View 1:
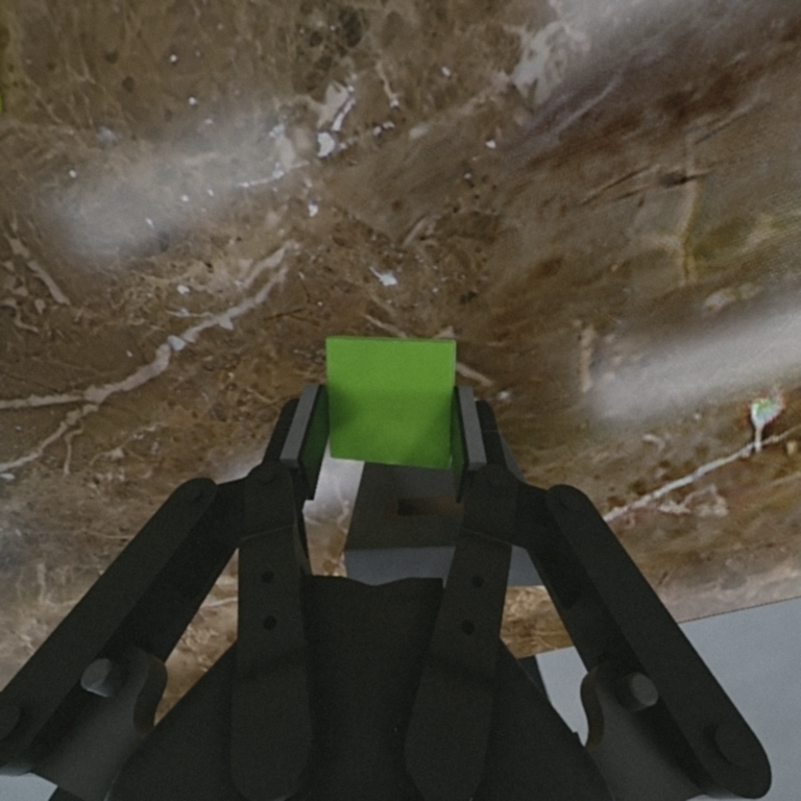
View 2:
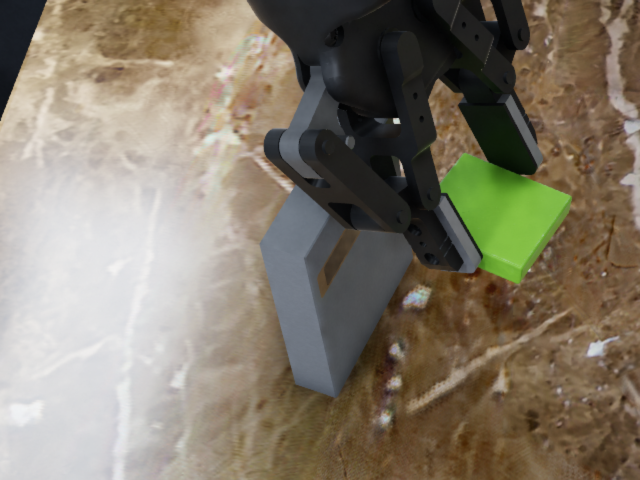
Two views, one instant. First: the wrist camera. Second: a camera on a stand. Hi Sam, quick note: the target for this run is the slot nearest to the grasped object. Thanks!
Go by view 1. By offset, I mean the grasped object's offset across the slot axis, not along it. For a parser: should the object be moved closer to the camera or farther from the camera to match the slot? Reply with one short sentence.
It should be moved farther from the camera.
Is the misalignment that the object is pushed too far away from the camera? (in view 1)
No
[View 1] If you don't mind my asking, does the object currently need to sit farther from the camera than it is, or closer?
farther
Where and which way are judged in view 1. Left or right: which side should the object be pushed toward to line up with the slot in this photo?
right
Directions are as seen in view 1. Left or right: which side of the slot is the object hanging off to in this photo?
left
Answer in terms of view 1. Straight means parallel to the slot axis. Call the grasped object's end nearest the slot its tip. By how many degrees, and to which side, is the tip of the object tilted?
4° to the left
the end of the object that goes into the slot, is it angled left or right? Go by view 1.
left
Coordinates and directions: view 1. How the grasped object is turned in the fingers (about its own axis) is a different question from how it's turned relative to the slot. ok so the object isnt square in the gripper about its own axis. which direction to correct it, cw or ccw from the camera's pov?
ccw
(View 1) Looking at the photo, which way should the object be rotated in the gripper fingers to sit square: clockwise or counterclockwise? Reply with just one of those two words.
counterclockwise
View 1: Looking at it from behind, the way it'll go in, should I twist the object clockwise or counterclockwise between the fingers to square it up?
counterclockwise
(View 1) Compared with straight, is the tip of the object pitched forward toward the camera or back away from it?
The tip is pitched forward toward the camera.
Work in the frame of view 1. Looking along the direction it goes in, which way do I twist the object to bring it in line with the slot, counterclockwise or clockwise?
Twist it 10° counterclockwise.
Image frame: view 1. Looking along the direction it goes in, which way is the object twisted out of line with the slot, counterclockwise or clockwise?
It's twisted 10° clockwise out of line.
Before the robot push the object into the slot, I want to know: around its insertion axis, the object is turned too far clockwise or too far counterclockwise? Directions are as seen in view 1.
Too far clockwise
